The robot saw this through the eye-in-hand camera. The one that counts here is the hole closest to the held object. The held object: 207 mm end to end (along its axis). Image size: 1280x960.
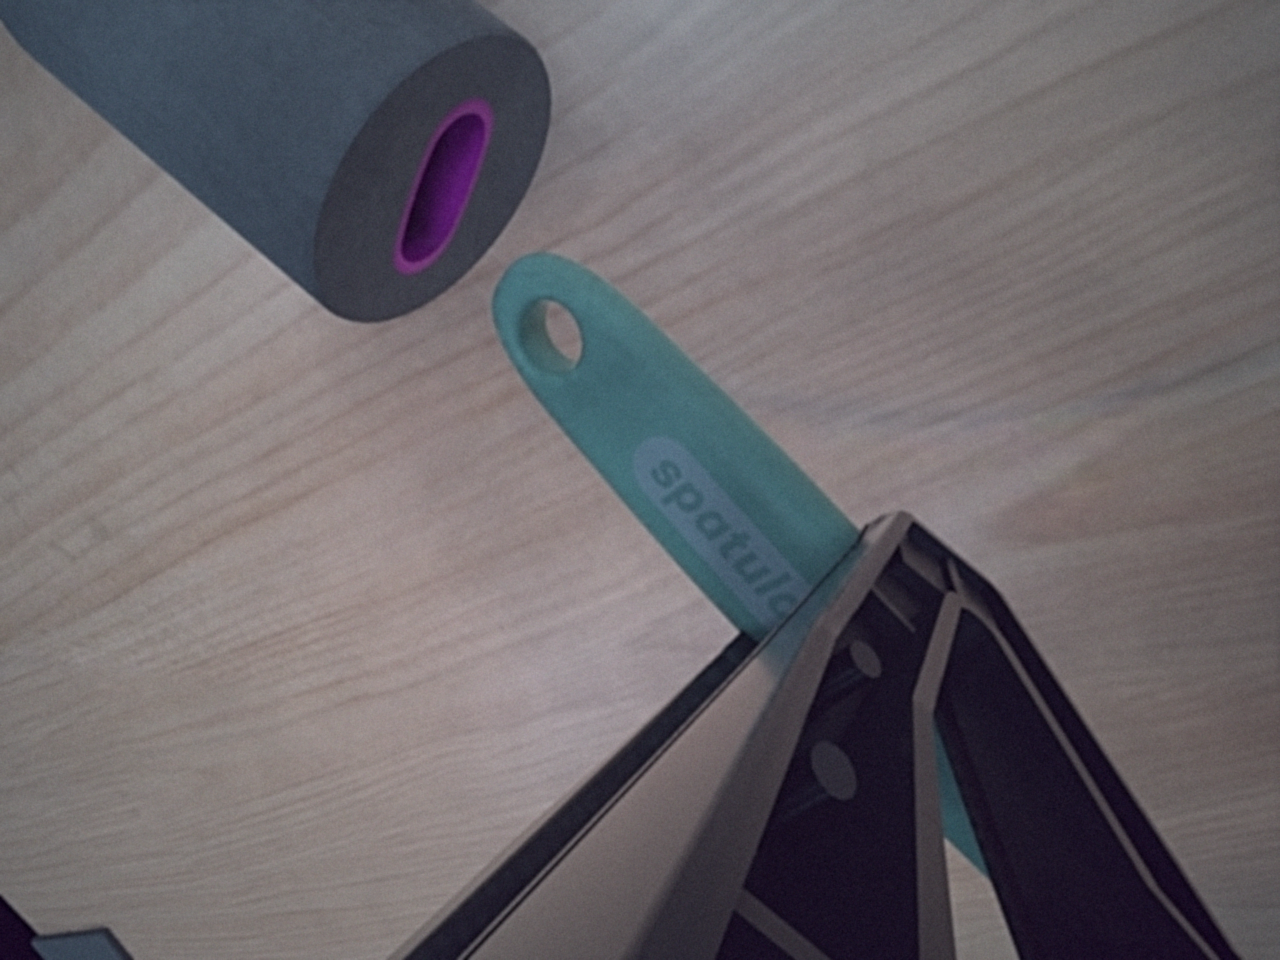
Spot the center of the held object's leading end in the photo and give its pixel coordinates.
(507, 272)
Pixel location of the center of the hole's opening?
(442, 191)
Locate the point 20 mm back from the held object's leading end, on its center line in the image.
(642, 416)
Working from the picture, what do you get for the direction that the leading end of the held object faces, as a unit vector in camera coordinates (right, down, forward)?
[-0.68, -0.73, 0.06]
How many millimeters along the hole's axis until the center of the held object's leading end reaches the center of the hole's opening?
12.7 mm
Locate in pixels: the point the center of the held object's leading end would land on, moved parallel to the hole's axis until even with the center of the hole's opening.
(417, 199)
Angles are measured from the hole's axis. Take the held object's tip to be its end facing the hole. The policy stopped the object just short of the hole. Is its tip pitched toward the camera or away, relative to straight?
Its tip is pitched toward the camera.
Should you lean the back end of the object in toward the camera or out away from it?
toward
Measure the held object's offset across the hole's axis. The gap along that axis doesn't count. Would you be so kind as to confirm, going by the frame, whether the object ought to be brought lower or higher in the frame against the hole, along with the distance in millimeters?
Higher, 2.3 mm
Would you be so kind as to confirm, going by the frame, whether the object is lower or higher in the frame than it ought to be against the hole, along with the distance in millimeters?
Lower, 2.3 mm
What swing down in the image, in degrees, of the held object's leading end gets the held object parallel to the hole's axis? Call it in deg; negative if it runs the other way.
+7.8
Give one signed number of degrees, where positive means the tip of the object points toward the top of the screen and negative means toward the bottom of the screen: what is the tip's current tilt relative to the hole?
7.8
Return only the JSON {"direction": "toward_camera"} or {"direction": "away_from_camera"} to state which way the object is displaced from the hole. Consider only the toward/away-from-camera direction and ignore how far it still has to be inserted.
{"direction": "toward_camera"}
